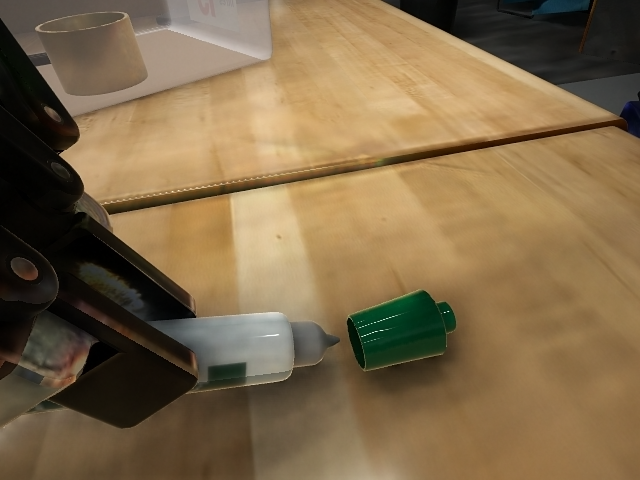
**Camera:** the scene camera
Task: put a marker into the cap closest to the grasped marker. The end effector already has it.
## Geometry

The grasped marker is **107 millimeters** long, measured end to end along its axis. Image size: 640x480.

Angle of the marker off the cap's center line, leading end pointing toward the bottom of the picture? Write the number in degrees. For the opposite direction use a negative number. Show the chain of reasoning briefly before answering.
Leading end at (339, 339)
30 mm back along its center line: (228, 350)
If it were straight, that would be at (231, 370)
The difference has a component of 18.9 px toward the top of the picture
At about 3.98 px/mm, that's 18.9 / 3.98 = 4.7 mm
Its rear end leans asin(4.7 / 30) = 9° that way, so its leading end points toward the bottom of the picture
Answer: 9
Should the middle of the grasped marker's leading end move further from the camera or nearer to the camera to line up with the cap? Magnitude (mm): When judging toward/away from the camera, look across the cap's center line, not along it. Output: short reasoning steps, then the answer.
Leading end at (339, 339), cap at (355, 342)
Gap along the axis ≈ 3.3 mm
Pushed straight in, it lands at (350, 336)
Its miss has a component of 3.0 px further from the camera
Scale that way ≈ 0.7 px/mm
Offset = 3.0 / 0.7 = 4.3 mm
Answer: Nearer, 4.3 mm
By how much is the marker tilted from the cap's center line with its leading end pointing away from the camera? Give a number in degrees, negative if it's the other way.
12
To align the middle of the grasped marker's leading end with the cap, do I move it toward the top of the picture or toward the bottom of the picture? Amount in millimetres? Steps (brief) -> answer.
Leading end at (339, 339), cap at (355, 342)
Gap along the axis ≈ 3.3 mm
Pushed straight in, it lands at (350, 336)
Its miss has a component of 7.7 px toward the top of the picture
Scale that way ≈ 3.8 px/mm
Offset = 7.7 / 3.8 = 2.0 mm
Answer: Down, 2.0 mm
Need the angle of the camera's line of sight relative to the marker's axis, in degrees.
69 degrees
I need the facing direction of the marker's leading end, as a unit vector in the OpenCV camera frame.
[0.94, -0.02, 0.33]
